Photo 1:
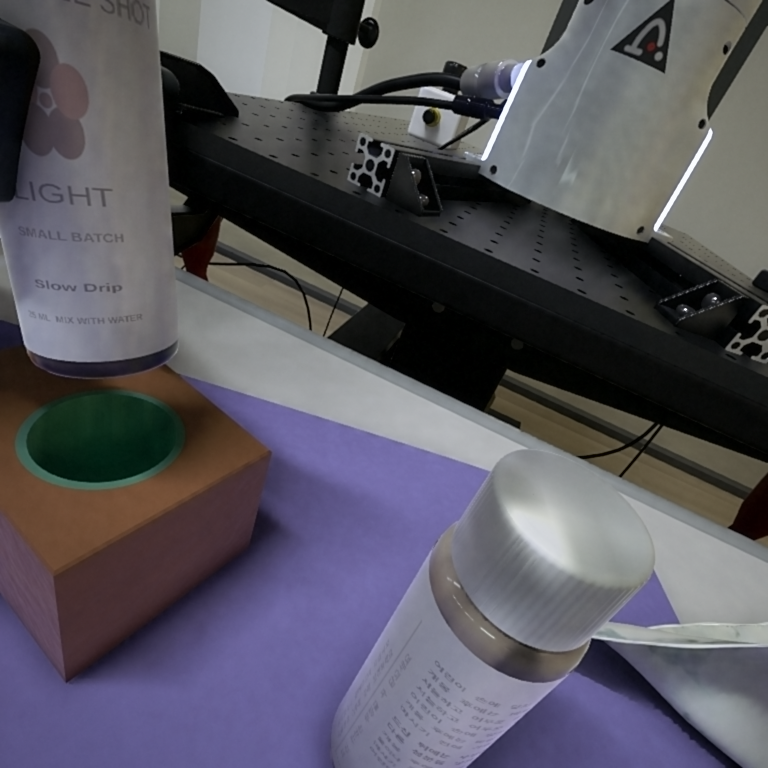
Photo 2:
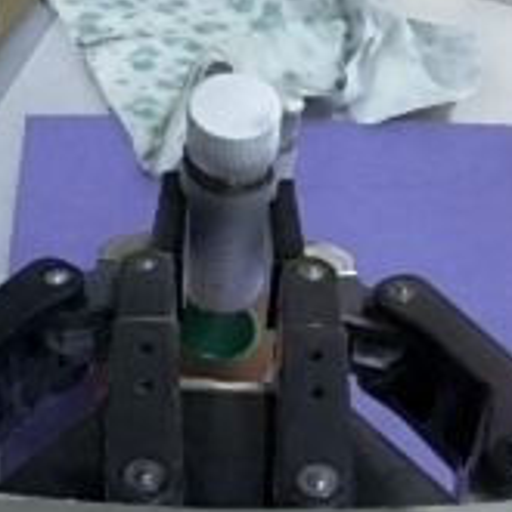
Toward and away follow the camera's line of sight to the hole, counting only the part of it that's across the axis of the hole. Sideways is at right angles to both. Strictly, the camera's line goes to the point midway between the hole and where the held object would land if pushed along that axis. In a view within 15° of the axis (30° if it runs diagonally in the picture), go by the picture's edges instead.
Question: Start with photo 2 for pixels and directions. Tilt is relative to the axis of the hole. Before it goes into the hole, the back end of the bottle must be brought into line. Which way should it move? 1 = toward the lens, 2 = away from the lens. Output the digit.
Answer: 2
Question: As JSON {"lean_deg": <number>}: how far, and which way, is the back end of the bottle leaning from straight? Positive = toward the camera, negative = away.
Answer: {"lean_deg": 13}
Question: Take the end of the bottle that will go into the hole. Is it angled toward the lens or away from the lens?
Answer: Away from the lens
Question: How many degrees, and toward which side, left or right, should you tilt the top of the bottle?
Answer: 3 degrees, right
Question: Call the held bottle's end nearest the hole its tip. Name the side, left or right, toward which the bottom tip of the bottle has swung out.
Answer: right
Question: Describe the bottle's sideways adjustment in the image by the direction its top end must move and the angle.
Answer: Right, 3°
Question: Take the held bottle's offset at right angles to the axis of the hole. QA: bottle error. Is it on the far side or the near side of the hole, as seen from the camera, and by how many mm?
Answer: Far side, 1 mm
